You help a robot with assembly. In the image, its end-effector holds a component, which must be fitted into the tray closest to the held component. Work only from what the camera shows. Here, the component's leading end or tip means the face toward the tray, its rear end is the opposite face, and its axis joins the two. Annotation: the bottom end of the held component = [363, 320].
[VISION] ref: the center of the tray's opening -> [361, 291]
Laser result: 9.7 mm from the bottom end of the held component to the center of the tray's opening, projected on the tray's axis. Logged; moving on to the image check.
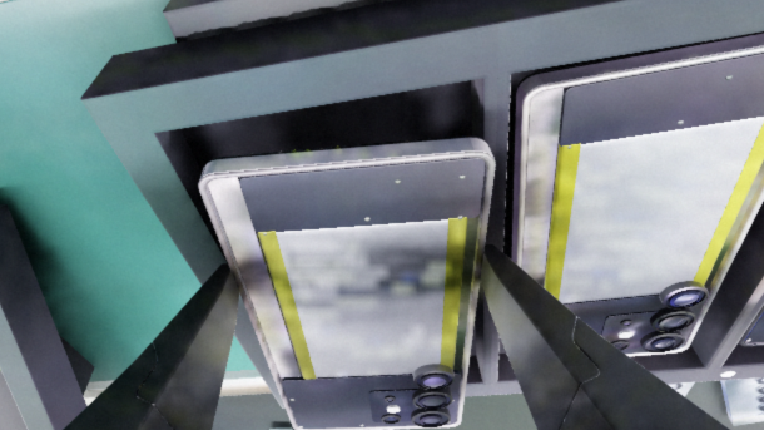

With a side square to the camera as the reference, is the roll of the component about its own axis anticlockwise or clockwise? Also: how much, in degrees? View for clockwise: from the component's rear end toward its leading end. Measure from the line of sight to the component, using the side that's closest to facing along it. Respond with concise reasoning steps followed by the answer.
Across its leading end, its midline runs from [262, 325] to [467, 314]
Square to the camera, that would run from [262, 323] to [467, 316]
So it's rolled about 2° anticlockwise
=> 2 degrees anticlockwise
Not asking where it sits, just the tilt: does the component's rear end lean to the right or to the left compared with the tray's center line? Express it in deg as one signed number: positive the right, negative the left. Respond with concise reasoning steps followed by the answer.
Leading end at [363, 320]
10 mm back along its center line: [364, 346]
If it were straight, that would be at [364, 346]
The difference has a component of 0.2 px to the right
At about 2.8 px/mm, that's 0.2 / 2.8 = 0.1 mm
Its rear end leans asin(0.1 / 10) = 1° that way, so its leading end points to the left
=> +1
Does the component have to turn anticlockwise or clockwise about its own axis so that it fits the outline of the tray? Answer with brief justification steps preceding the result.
Across its leading end, its midline runs from [262, 325] to [467, 314]
Matched to the tray, that would run from [264, 330] to [467, 309]
So it's rolled about 5° clockwise
=> anticlockwise
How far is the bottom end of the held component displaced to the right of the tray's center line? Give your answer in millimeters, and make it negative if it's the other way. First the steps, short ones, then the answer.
Leading end at [363, 320], tray at [361, 291]
Gap along the axis ≈ 9.7 mm
Pushed straight in, it lands at [361, 296]
Its miss has a component of 0.4 px to the left
Scale that way ≈ 2.57 px/mm
Offset = 0.4 / 2.57 = 0.2 mm
=> -0.2
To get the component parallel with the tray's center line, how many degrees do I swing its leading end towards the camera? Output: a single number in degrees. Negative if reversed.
+1
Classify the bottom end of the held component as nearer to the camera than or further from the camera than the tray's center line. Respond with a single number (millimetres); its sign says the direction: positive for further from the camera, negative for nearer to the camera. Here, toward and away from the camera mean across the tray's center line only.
+3.8
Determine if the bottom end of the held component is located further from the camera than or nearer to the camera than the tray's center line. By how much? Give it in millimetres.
3.8 mm further
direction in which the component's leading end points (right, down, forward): [0.02, -0.60, 0.80]
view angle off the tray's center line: 58 degrees
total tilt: 1 degree
